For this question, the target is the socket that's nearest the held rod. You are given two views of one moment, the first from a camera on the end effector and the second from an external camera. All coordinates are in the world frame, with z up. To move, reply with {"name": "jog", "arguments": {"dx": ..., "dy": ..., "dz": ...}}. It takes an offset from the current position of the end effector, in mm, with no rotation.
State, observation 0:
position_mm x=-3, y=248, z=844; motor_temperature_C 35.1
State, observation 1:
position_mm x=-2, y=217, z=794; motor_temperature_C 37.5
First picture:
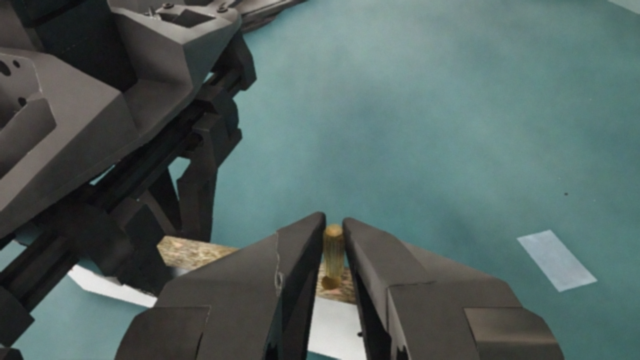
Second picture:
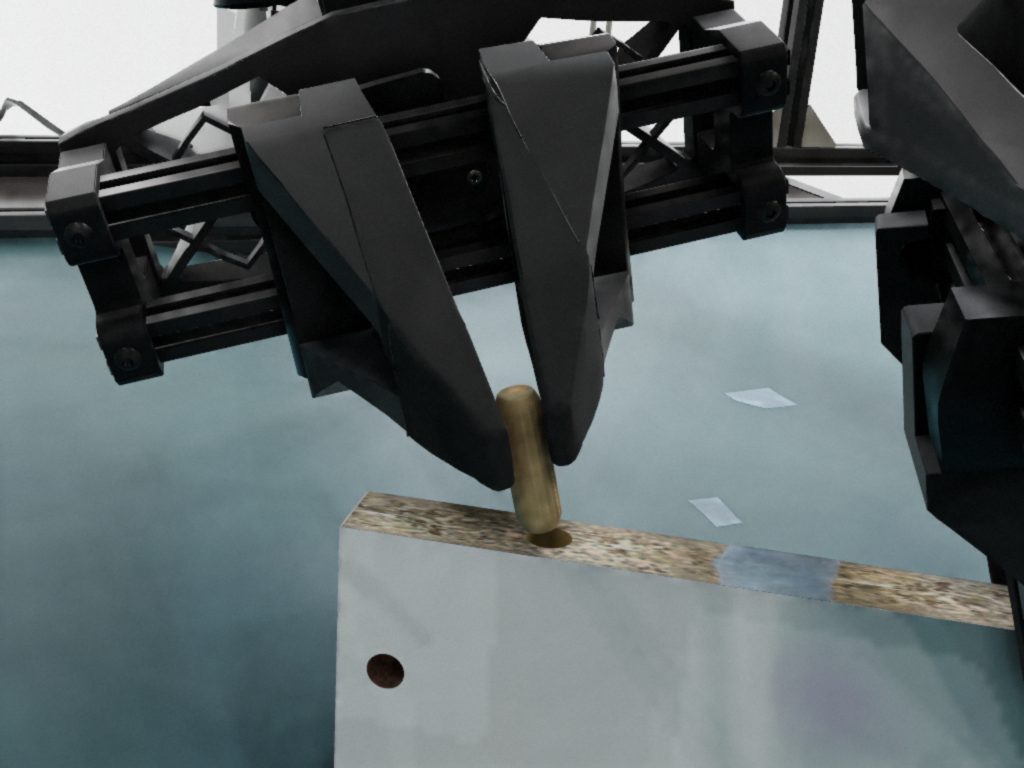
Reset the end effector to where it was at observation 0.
{"name": "jog", "arguments": {"dx": -1, "dy": 31, "dz": 50}}
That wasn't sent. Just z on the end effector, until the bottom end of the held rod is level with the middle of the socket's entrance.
{"name": "jog", "arguments": {"dx": 0, "dy": 0, "dz": -3}}
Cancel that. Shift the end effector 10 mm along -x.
{"name": "jog", "arguments": {"dx": -10, "dy": 0, "dz": 0}}
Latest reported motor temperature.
37.5 C
